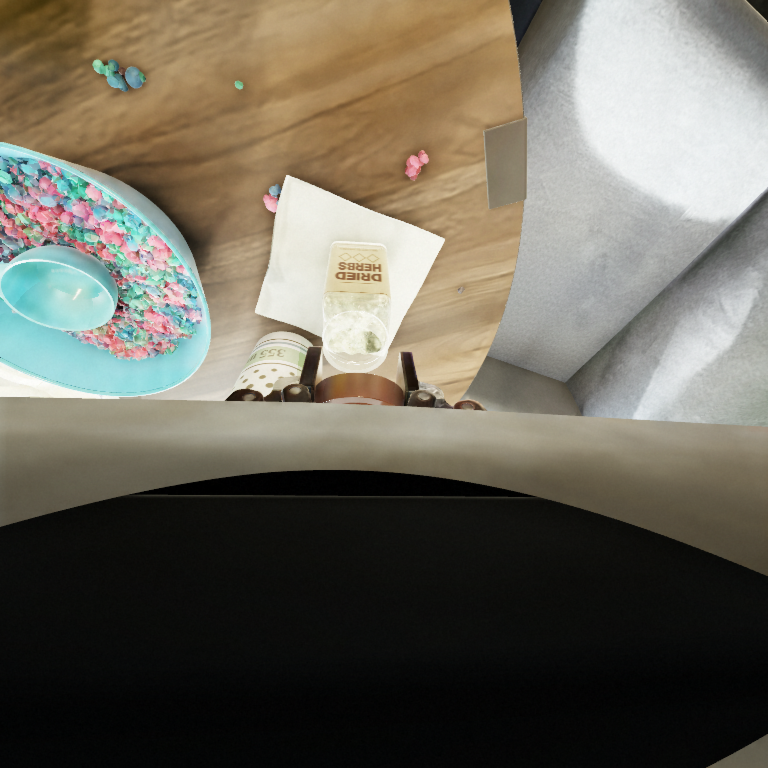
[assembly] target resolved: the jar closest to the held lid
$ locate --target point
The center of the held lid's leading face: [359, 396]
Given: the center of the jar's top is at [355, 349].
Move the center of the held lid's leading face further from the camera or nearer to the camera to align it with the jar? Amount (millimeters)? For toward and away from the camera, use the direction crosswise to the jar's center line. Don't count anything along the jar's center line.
4.3 mm further
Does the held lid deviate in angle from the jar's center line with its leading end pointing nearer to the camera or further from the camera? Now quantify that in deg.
15° nearer
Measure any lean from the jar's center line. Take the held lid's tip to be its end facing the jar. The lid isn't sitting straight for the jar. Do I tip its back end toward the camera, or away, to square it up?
Toward
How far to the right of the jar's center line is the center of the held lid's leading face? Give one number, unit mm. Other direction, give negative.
2.6
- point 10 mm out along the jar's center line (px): [355, 360]
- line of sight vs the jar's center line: 39°
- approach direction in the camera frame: [-0.03, -0.69, 0.72]
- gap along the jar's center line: 42.2 mm
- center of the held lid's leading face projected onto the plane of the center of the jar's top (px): [360, 344]
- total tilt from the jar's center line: 15°
